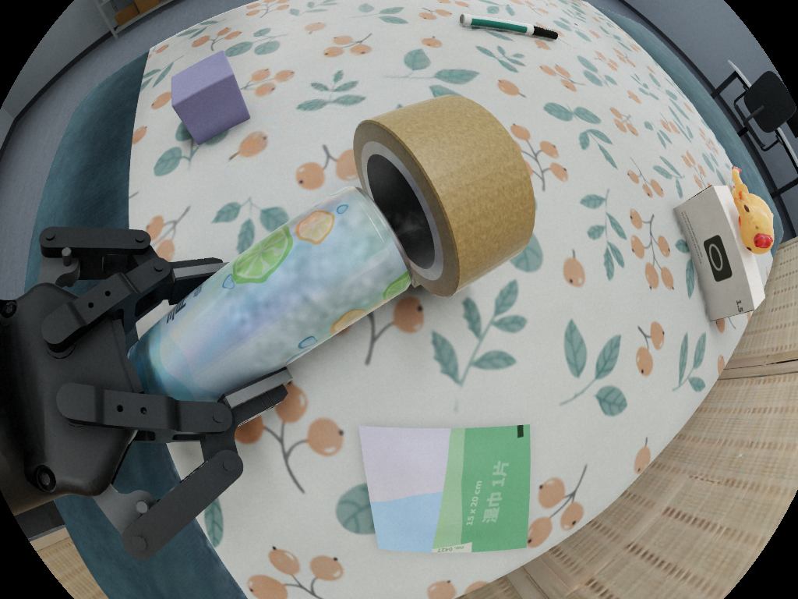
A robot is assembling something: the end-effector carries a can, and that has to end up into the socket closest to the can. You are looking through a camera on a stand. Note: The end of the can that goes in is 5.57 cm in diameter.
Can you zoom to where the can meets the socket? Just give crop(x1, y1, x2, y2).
crop(80, 30, 530, 480)
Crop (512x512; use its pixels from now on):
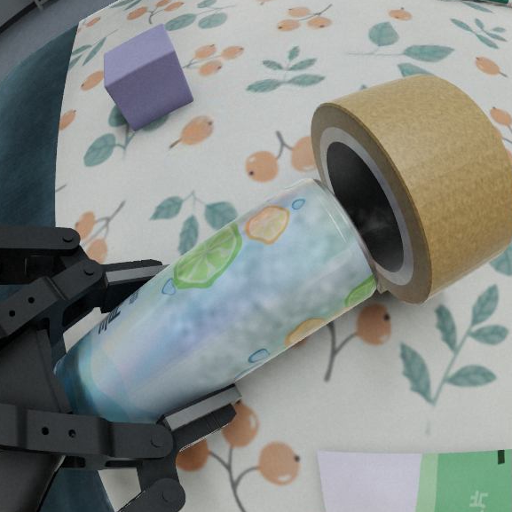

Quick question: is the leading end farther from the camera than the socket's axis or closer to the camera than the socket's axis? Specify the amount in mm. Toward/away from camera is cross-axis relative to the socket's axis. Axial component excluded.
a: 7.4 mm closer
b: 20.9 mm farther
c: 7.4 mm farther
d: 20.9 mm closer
c

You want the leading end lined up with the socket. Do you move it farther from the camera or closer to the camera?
Closer

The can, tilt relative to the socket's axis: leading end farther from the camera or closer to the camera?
Closer

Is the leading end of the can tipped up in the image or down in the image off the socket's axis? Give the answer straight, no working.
Up

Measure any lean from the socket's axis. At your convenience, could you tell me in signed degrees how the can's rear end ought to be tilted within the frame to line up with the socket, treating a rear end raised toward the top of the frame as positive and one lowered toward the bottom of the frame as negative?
+3°

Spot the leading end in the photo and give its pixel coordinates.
(346, 230)

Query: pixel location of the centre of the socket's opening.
(361, 208)

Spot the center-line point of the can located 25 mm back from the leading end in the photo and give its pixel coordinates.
(294, 262)

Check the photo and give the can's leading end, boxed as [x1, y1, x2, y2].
[315, 177, 380, 283]

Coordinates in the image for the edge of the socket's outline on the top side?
(328, 146)

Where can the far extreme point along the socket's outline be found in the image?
(345, 218)

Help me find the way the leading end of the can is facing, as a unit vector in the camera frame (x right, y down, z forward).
[0.84, -0.53, 0.08]

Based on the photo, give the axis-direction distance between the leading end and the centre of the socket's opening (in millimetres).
7.5

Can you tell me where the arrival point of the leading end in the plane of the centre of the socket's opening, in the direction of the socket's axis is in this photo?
(362, 222)
